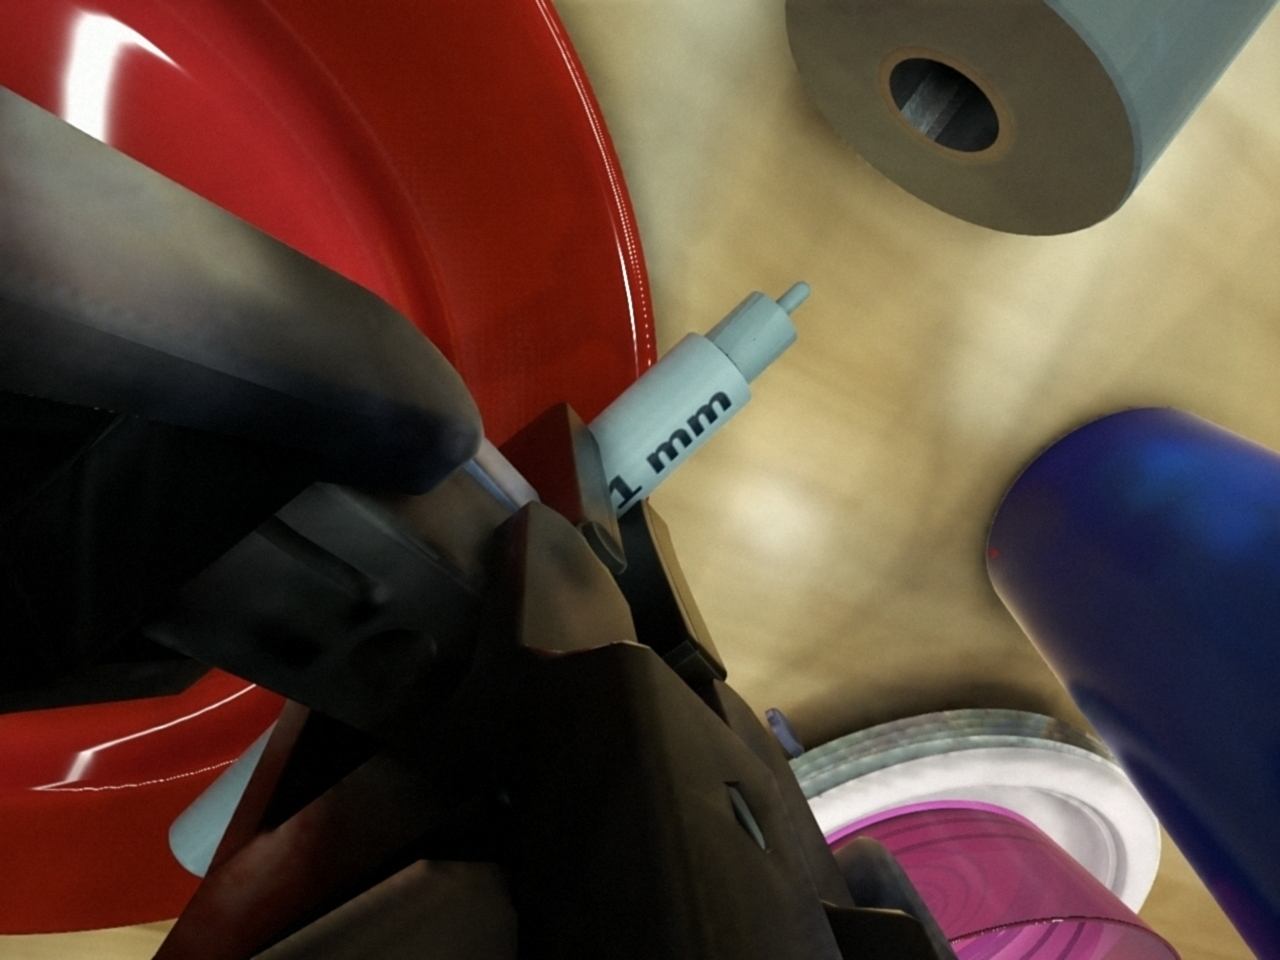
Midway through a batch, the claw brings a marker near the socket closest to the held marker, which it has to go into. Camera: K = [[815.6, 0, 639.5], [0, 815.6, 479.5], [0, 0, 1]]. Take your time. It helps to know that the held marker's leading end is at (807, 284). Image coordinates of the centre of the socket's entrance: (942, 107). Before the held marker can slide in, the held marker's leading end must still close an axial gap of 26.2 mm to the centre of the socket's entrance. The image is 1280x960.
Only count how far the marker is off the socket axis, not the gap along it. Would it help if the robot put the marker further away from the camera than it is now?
No

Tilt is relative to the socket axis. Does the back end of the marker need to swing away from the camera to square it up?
Yes

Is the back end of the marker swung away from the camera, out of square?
No

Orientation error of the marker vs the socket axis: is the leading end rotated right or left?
right

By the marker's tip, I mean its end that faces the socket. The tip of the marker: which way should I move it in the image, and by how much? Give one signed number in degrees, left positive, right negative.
10°

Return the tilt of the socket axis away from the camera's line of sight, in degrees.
60 degrees

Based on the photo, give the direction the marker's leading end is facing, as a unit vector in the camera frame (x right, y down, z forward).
[0.73, -0.68, 0.11]

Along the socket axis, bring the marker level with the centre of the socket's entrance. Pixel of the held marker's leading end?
(927, 127)

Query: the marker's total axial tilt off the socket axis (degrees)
12 degrees
